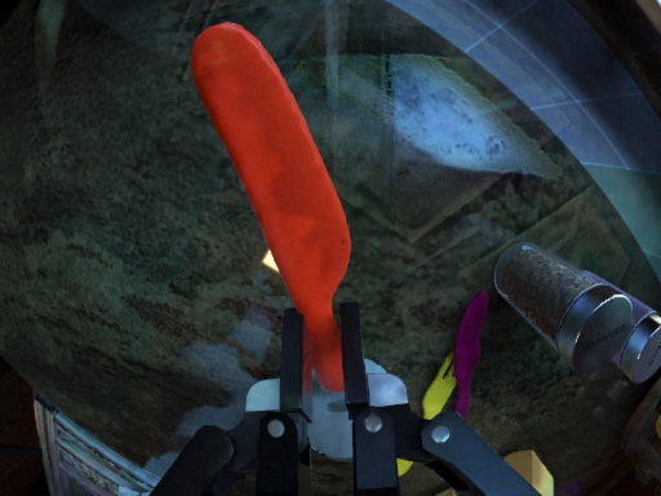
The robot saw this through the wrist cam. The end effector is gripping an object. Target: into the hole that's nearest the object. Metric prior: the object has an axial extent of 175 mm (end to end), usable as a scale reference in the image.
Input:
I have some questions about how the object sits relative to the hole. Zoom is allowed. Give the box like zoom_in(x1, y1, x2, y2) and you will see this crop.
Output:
zoom_in(270, 320, 400, 450)
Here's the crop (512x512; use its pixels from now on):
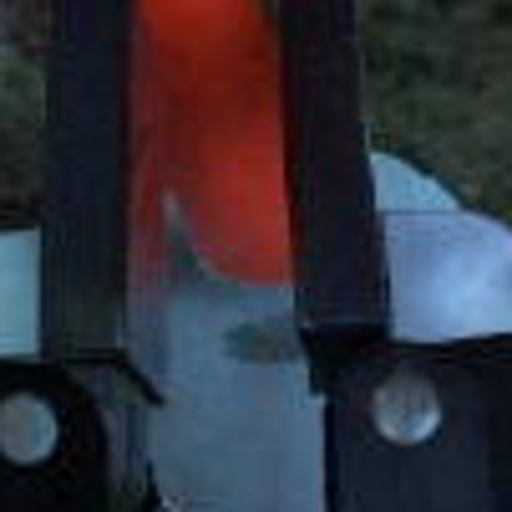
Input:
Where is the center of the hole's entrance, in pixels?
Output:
(297,336)
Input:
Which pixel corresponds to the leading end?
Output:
(278,279)
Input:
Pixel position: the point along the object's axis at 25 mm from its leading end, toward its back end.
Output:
(258,217)
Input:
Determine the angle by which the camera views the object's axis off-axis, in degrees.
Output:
19.6
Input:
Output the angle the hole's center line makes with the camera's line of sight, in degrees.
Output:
14.7
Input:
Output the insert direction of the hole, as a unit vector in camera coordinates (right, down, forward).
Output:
[0.14, 0.66, 0.74]
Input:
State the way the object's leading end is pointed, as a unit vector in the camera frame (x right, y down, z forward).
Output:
[0.13, 0.70, 0.71]
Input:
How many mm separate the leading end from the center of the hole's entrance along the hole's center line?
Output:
Unclear when looking along the axis: roughly 0 to 9 mm. A look from the side would settle it.
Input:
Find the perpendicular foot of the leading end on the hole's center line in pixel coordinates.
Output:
(295,329)
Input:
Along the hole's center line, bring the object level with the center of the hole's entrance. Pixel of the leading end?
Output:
(281,287)
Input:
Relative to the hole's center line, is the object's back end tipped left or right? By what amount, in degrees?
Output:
1.4° right
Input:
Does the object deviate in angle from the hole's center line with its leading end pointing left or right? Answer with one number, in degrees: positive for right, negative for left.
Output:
-1.4
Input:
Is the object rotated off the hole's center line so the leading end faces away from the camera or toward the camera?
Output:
toward
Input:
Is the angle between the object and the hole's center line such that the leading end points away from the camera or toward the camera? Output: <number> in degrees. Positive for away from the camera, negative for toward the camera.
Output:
-2.2
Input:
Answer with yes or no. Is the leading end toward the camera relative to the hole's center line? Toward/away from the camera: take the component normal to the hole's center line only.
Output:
no
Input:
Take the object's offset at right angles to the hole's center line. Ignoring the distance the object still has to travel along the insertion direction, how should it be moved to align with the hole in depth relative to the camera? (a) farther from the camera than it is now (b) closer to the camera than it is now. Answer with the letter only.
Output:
b
